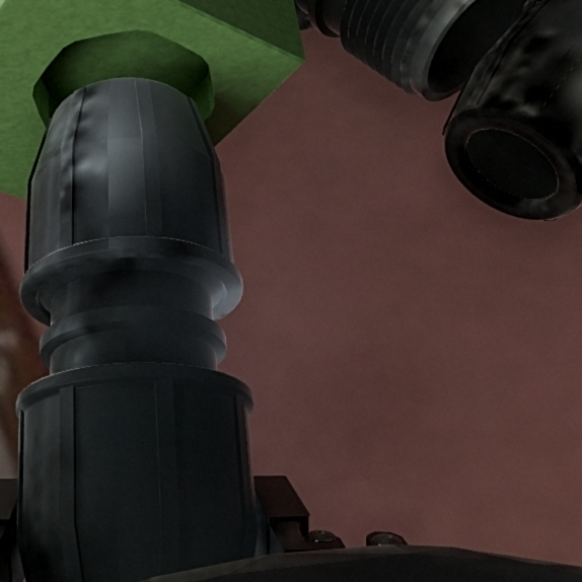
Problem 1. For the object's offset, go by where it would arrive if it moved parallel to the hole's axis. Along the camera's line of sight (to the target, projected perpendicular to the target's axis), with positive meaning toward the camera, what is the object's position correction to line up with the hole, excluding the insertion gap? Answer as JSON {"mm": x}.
{"mm": 4.2}

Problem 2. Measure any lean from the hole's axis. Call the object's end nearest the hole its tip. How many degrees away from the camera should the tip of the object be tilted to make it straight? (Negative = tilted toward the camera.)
5.3°

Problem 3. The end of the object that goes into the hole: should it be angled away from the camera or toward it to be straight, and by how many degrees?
Away from the camera, 5.3°

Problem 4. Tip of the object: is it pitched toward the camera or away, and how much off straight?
Toward, 5.3°
